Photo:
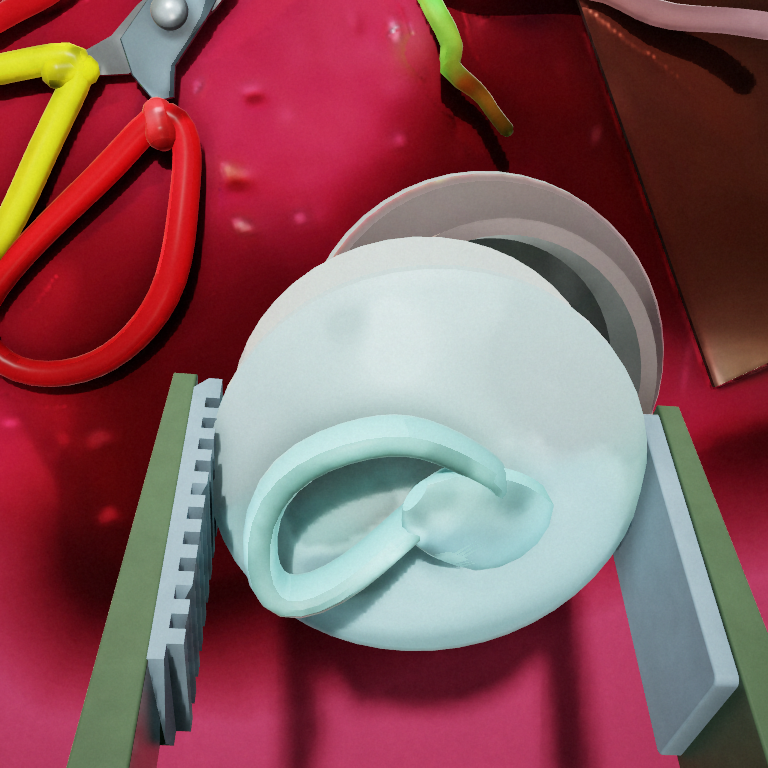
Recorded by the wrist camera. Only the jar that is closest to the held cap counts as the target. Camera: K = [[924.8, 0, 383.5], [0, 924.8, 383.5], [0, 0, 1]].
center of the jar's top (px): [505, 373]
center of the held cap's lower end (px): [417, 413]
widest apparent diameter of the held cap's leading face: 368 px
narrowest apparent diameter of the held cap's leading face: 327 px
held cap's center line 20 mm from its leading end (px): [428, 472]
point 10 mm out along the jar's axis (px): [514, 379]

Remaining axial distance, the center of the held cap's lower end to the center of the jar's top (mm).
Unclear from nearly end-on: roughly 0 to 14 mm. A side view would settle it.
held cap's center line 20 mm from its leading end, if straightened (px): [425, 434]
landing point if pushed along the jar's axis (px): [413, 403]
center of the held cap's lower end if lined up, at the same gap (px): [515, 380]

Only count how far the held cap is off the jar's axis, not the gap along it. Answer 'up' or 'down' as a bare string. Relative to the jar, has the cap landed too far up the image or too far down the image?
down

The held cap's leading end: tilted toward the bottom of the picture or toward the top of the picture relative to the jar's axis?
up

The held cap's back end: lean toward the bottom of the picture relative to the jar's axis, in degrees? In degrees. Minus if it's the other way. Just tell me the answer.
18

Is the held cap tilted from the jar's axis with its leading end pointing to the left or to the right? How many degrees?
2 degrees left

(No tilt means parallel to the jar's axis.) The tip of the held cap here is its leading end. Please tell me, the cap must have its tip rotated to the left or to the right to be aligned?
To the right.
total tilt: 18 degrees
